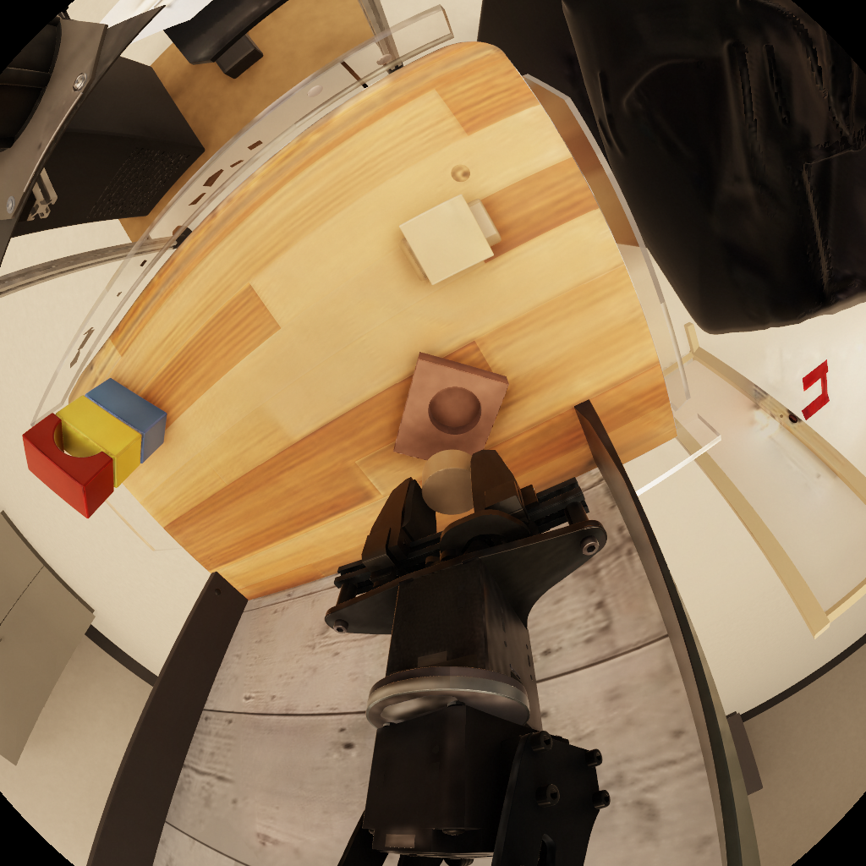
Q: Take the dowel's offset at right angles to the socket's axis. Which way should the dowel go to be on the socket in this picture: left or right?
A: right
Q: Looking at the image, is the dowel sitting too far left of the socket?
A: Yes
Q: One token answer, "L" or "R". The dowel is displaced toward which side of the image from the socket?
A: L
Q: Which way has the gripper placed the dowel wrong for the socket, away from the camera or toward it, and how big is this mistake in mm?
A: Away from the camera, 16.0 mm.
